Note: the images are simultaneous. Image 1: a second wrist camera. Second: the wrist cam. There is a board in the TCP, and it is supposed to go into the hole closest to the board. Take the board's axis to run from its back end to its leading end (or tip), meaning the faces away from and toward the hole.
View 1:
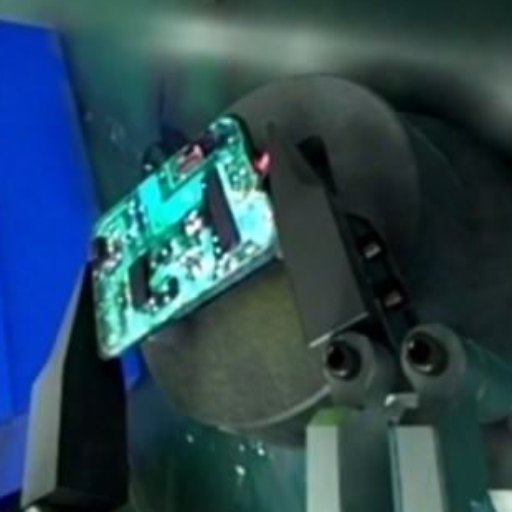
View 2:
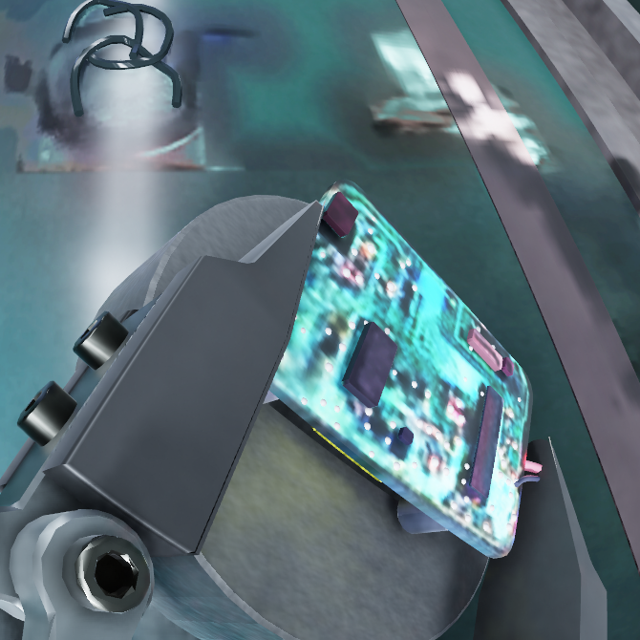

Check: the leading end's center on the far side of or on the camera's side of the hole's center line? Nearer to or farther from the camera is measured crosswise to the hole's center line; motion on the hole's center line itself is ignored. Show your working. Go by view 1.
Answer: View 1: leading end at [223, 257], hole at [251, 223]
View 2: leading end at [345, 412], hole at [364, 409]
Let g be the gap along the axis, d the offset away from view 1's camera, and s the offset downward in view 1
s ≈ 12.1 mm
In view 1 it looks 2.2 mm out along the axis: 0.75 g + 0.66 d - 0.03 s = 2.2
In view 2 it looks -0.7 mm across the axis (down is positive): -0.98 d - 0.21 s = -0.7
Solving: g = 5.1 mm, d = -1.9 mm
Answer: Camera's side
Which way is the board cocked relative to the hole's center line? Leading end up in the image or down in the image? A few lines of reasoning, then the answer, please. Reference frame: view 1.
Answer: Leading end at [223, 257]
20 mm back along its center line: [173, 237]
If it were straight, that would be at [172, 230]
The difference has a component of 5.6 px down in the image
At about 3.93 px/mm, that's 5.6 / 3.93 = 1.4 mm
Its back end leans asin(1.4 / 20) = 4° that way, so its leading end points up in the image
Answer: Up
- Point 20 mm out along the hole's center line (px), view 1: [203, 195]
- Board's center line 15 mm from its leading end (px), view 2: [407, 395]
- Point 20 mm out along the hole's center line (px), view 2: [442, 376]
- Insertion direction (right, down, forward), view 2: [-0.74, 0.52, 0.44]
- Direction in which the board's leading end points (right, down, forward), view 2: [-0.71, 0.45, 0.54]
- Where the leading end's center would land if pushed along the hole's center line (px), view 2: [326, 420]
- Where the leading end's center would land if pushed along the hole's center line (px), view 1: [235, 264]
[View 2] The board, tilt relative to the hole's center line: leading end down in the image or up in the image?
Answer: Up
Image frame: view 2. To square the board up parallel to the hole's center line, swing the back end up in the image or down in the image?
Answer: Up
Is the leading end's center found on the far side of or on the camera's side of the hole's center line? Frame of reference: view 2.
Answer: Camera's side
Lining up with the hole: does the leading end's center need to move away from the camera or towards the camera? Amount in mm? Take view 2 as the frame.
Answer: 12.2 mm away
